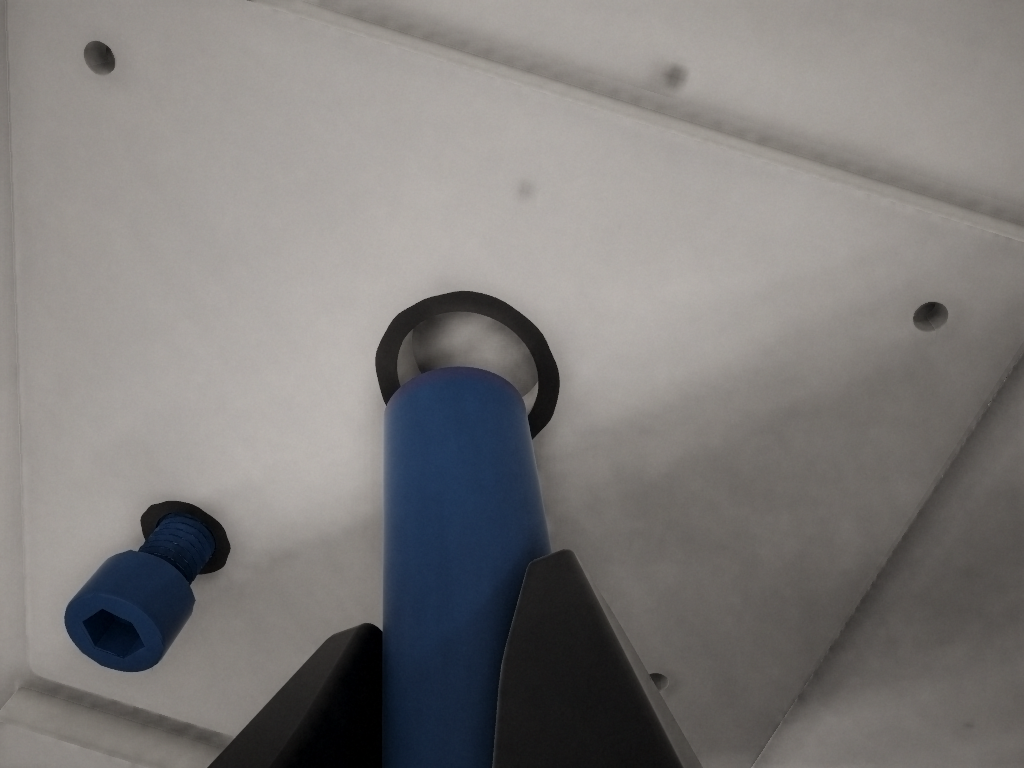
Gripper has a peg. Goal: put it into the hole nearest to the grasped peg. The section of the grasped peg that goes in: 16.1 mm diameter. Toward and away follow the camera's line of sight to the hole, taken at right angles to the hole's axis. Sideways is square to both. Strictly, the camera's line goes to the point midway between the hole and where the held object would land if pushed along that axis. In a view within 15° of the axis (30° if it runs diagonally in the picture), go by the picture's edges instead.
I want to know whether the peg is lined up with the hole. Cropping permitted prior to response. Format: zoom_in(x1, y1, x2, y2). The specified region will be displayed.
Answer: zoom_in(70, 158, 680, 768)
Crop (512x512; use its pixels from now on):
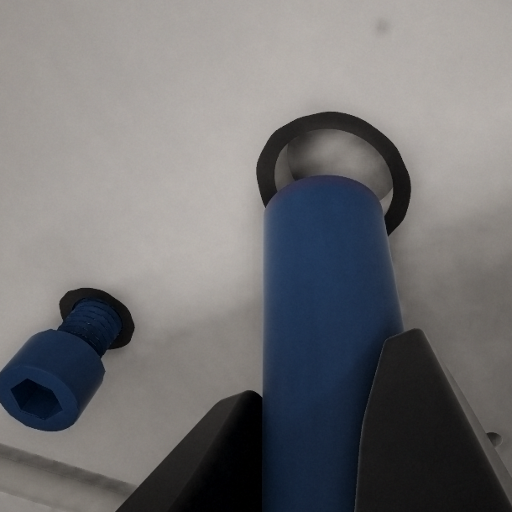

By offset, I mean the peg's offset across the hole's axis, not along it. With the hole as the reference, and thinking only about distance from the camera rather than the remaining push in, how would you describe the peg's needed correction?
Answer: Closer to the camera

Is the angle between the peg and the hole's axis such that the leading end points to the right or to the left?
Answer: left

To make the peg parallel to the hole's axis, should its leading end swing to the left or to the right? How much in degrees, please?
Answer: right, 19°

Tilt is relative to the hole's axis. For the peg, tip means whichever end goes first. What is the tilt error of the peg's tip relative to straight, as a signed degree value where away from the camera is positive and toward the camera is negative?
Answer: -8°
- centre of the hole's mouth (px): [332, 185]
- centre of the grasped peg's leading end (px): [323, 218]
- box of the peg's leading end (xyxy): [262, 172, 382, 259]
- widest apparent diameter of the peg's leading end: 120 px
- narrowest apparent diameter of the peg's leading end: 86 px
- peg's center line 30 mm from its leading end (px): [342, 420]
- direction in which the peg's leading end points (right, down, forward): [-0.12, -0.66, 0.74]
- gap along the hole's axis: 5.9 mm
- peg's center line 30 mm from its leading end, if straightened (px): [260, 373]
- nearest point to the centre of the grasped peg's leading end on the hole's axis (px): [323, 206]
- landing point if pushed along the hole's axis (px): [331, 197]
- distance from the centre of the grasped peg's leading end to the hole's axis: 1.9 mm
